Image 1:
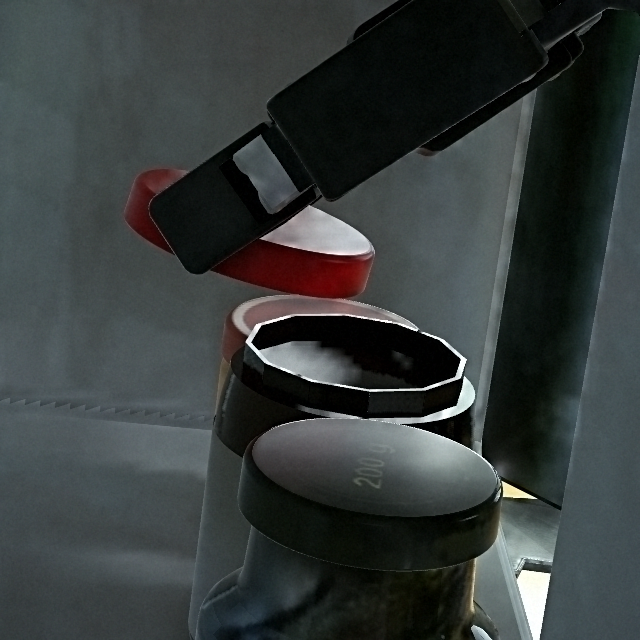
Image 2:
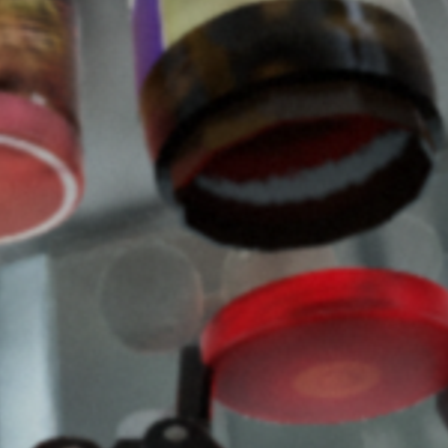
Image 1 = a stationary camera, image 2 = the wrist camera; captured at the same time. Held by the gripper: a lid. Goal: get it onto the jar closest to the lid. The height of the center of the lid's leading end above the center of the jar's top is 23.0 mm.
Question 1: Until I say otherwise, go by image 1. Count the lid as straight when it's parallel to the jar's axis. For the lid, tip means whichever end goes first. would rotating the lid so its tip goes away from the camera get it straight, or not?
yes
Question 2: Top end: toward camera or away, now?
away
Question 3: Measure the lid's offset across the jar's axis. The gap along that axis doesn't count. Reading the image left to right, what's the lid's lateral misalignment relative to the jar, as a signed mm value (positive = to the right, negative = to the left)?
-31.7 mm
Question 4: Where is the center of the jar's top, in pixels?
[356, 350]
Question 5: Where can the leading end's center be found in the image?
[244, 251]
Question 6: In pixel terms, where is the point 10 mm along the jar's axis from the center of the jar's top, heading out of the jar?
[361, 314]
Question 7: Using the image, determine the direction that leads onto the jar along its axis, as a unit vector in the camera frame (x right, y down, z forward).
[-0.12, 0.94, 0.32]
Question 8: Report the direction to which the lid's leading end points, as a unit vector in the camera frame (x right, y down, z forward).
[-0.30, 0.92, 0.24]
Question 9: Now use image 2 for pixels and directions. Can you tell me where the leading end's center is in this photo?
[332, 339]
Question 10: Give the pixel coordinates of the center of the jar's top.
[307, 194]
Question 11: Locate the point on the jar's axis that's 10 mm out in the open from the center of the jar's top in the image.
[316, 236]
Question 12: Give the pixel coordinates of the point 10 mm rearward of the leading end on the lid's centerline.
[336, 376]
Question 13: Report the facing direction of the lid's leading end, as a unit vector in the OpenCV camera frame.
[-0.01, -0.86, 0.51]
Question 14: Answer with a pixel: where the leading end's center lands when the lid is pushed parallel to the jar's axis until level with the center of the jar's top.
[316, 253]
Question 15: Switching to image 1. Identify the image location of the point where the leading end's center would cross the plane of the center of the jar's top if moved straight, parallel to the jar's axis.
[234, 336]
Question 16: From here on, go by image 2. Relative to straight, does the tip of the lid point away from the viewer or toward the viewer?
away
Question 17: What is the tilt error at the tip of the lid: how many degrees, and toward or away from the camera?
11° away from the camera
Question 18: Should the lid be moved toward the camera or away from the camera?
toward the camera
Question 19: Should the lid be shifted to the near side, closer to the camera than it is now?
Yes
